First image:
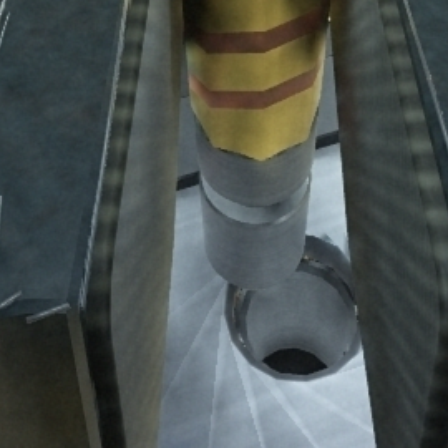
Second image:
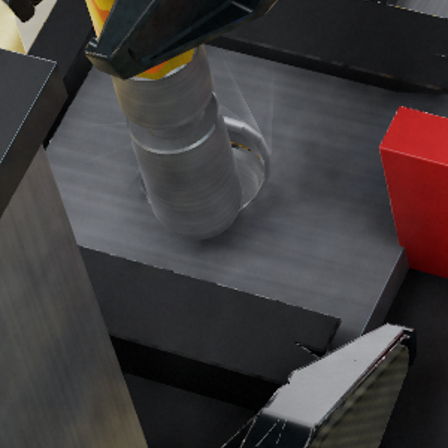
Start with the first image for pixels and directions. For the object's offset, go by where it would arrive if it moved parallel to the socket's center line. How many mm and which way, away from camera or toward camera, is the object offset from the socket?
6 mm away from the camera.
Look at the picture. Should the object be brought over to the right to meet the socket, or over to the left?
right
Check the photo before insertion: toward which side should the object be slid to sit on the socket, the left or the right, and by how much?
The right, 5 mm
